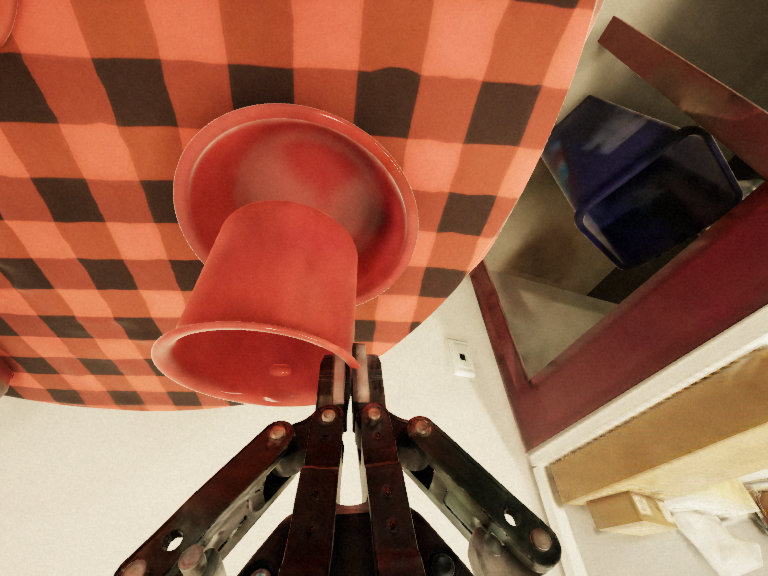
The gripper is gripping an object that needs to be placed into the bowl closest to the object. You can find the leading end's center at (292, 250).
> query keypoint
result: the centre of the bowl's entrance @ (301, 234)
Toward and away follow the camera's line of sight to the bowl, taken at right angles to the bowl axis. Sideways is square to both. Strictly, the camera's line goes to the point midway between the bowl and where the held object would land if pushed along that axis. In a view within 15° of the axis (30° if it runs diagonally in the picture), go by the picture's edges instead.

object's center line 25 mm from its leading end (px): (284, 282)
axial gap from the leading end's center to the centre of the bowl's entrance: 30.6 mm
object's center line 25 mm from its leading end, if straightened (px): (284, 277)
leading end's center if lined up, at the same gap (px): (293, 262)
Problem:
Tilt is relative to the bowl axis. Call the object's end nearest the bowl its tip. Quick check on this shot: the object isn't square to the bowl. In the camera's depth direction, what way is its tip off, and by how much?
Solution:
Toward the camera, 9°
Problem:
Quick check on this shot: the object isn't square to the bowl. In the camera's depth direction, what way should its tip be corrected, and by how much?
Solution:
Away from the camera, 9°
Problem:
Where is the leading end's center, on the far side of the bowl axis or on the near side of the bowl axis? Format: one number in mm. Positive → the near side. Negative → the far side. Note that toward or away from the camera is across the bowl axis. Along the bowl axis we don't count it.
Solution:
+8.7
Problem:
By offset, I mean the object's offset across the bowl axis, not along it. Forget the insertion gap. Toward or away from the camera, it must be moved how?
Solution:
Away from the camera
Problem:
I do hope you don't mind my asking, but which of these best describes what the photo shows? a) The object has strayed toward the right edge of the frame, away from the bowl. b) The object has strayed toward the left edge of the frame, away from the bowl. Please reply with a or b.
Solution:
b
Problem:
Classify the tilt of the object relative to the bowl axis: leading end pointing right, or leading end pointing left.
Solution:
left
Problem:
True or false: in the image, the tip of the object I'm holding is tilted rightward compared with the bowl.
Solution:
False
